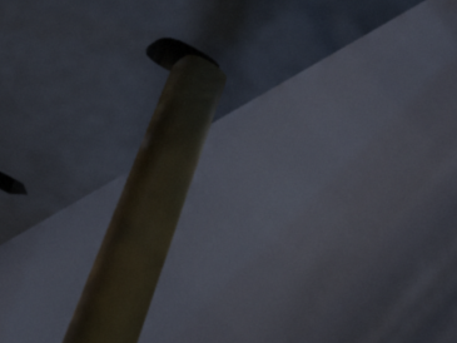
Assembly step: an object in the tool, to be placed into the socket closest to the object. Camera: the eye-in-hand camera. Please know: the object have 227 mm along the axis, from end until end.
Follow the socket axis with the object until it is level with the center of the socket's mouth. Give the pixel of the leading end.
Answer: (206, 55)
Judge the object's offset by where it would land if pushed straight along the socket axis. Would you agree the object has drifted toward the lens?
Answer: Yes
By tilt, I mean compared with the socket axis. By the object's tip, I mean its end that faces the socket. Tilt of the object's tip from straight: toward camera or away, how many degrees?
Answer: Away, 12.1°
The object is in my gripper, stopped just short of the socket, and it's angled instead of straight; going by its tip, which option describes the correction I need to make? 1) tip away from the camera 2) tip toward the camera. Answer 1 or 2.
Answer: 2
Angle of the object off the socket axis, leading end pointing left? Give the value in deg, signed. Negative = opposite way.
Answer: 1.0
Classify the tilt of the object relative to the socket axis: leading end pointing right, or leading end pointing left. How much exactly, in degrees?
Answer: left, 1.0°
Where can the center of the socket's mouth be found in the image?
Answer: (182, 60)
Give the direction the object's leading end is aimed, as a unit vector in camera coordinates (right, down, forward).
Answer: [0.31, -0.76, 0.58]
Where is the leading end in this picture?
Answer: (198, 74)
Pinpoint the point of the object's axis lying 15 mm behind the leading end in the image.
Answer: (141, 228)
